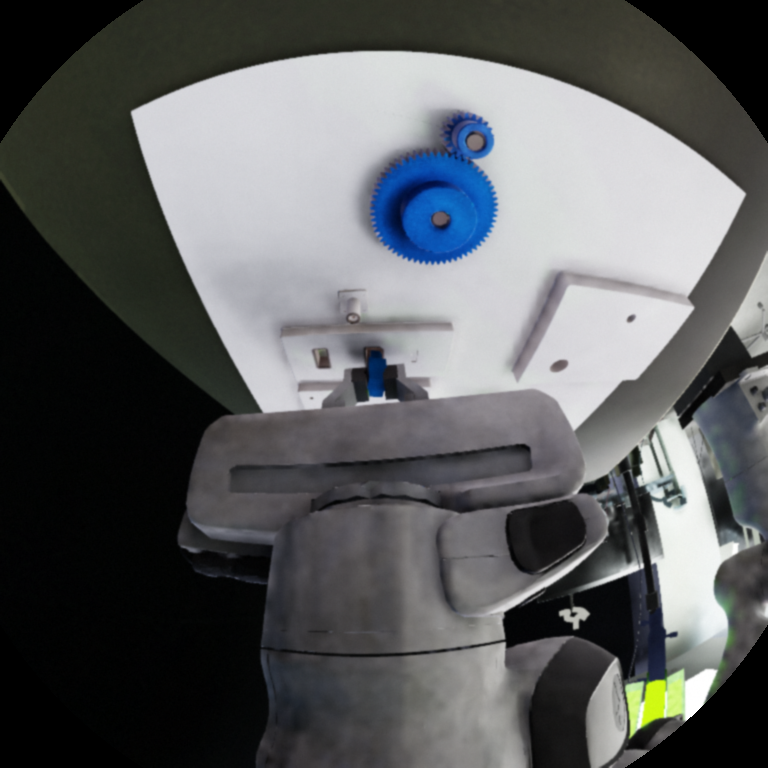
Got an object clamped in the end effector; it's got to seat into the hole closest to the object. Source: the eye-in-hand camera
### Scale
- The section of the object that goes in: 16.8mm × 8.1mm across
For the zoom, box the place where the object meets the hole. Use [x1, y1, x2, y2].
[330, 300, 430, 400]
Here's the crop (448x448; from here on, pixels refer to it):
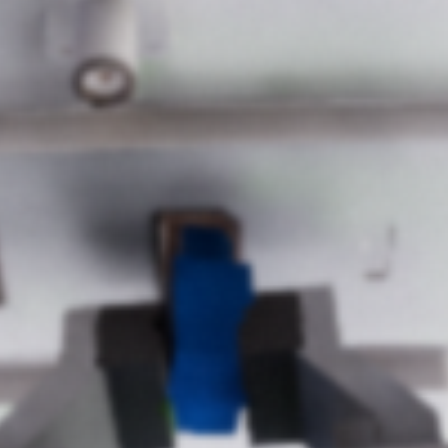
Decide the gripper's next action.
Twist the object 11° anticlockwise, as seen from its back end. Then guide it straight in.
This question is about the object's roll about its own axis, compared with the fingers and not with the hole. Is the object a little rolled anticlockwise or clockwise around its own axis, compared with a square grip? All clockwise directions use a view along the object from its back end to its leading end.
Clockwise
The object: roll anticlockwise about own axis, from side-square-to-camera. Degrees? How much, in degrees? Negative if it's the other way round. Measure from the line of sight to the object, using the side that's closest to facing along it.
-12
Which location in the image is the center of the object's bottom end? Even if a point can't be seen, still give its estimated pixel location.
[198, 260]
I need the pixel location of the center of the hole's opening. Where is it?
[198, 255]
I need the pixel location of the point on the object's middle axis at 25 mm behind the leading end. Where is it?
[206, 391]
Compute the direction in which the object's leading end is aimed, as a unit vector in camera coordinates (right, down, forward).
[-0.06, -0.82, 0.57]
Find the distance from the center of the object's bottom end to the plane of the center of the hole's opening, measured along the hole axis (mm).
0.5 mm
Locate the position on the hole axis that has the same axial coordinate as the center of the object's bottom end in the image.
[198, 258]
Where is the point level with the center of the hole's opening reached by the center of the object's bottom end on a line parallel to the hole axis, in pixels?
[198, 258]
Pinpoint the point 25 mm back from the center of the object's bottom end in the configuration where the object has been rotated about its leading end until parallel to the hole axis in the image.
[202, 392]
